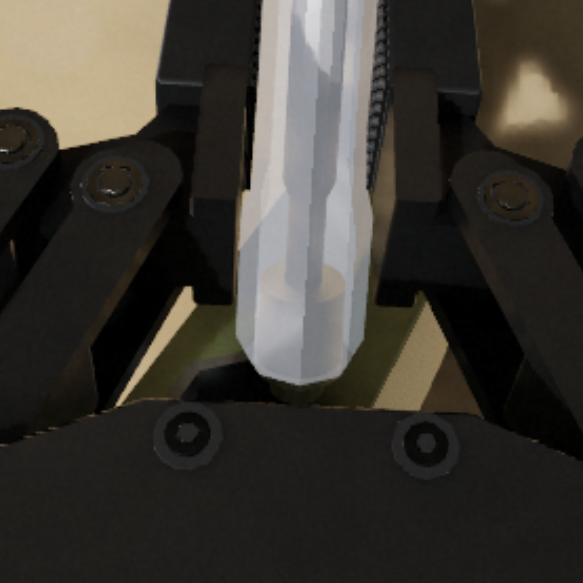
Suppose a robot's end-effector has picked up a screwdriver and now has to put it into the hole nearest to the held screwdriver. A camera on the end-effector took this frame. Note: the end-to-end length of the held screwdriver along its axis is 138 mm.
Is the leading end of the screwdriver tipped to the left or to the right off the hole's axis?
Right

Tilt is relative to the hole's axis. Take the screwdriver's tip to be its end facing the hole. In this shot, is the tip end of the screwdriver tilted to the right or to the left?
It's tilted to the right.

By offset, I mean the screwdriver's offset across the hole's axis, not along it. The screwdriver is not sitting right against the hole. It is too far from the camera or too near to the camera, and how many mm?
Too far from the camera, by 2.5 mm.

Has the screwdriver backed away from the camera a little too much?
Yes

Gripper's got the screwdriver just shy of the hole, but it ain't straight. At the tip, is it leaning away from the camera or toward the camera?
Toward
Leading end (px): (296, 391)
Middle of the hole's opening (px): (244, 408)
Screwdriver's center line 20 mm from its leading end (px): (306, 231)
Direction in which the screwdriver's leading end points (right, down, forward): [-0.06, 0.94, 0.32]
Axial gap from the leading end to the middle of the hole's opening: 0.9 mm
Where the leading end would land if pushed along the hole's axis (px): (295, 397)
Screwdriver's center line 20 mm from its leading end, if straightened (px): (316, 246)
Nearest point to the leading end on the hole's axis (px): (244, 401)
